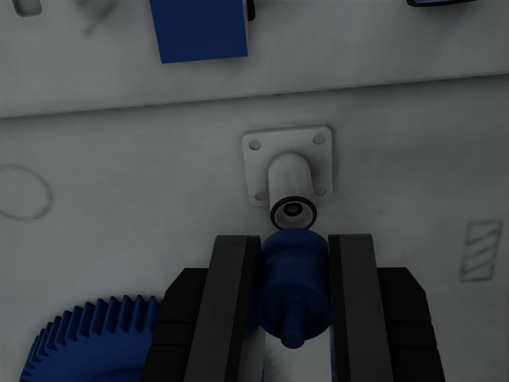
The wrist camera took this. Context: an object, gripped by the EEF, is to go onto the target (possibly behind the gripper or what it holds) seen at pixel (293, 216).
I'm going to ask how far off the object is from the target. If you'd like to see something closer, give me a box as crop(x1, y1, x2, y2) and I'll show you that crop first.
crop(170, 82, 470, 382)
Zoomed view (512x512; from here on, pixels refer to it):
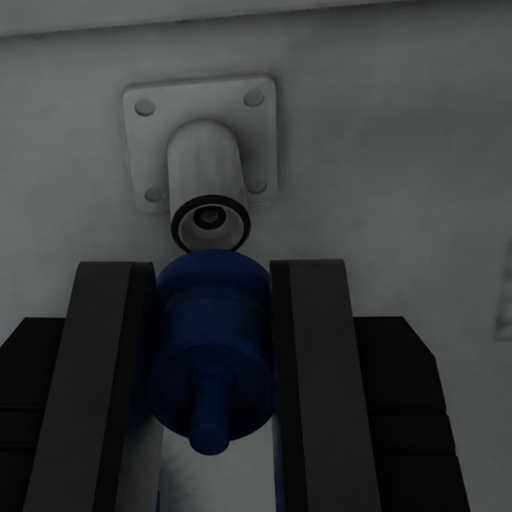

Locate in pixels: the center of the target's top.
(211, 230)

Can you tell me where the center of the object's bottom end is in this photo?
(214, 303)

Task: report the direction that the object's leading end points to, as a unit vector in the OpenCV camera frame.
[0.09, -0.44, 0.89]

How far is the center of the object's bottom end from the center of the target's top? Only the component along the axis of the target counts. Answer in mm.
5 mm

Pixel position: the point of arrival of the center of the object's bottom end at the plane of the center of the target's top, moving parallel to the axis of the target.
(211, 271)

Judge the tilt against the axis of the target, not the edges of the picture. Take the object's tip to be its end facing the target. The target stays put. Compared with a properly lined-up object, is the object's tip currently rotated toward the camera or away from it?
The tip is rotated 10° away from the camera.

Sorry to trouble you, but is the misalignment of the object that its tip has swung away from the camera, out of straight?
Yes

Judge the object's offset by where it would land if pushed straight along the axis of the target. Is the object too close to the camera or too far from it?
Too far
